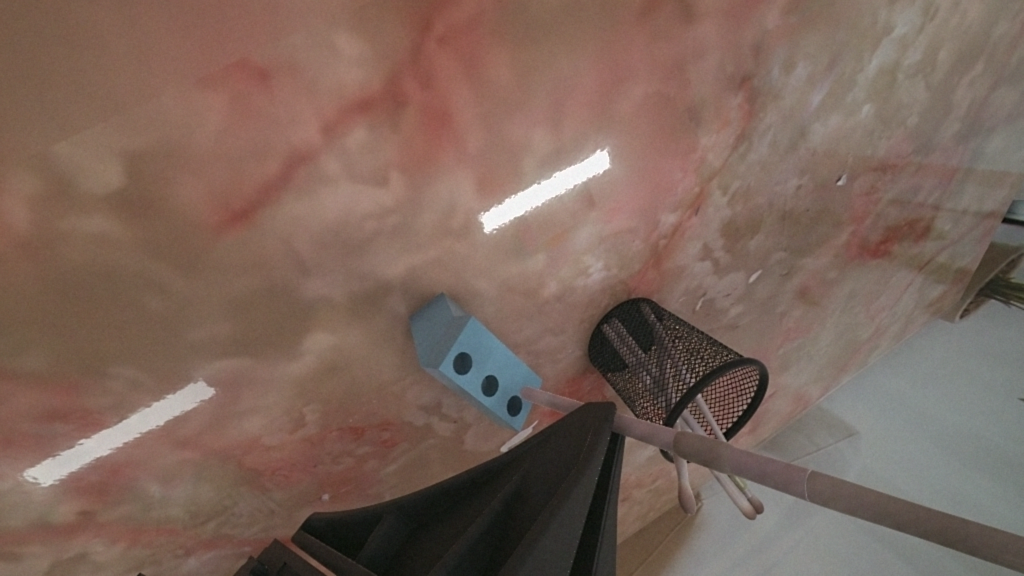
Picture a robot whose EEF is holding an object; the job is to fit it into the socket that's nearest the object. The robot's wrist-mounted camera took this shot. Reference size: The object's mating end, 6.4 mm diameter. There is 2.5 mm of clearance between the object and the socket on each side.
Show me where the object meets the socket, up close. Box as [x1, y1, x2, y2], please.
[450, 350, 570, 470]
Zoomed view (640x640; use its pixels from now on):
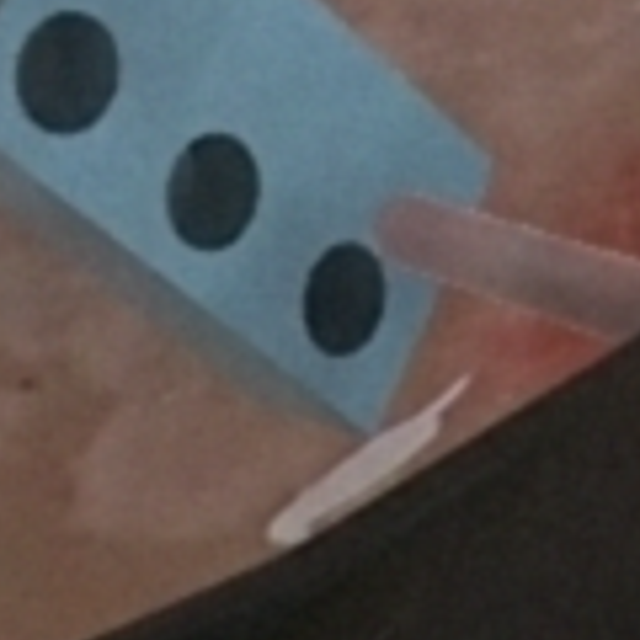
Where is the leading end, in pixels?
(386, 223)
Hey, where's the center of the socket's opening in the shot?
(213, 191)
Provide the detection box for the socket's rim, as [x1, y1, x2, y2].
[166, 131, 259, 252]
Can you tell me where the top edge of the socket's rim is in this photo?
(224, 132)
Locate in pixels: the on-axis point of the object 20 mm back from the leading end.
(533, 270)
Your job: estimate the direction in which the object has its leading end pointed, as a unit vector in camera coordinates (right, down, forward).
[-0.58, 0.05, 0.82]
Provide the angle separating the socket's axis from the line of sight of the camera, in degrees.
38
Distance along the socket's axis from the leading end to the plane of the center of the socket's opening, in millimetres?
20.5 mm
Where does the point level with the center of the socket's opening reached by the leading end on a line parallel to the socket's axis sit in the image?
(247, 197)
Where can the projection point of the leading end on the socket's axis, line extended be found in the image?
(351, 216)
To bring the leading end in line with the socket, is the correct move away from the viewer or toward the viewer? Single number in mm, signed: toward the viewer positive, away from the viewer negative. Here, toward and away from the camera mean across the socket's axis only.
+4.4
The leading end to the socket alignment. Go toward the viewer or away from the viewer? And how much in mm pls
4.4 mm toward
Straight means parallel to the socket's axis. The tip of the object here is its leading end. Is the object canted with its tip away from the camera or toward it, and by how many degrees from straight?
Tip away from the camera, 4°
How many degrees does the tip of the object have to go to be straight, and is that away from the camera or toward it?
4°, toward the camera
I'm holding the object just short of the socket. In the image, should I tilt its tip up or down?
Down
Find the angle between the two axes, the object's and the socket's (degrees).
6
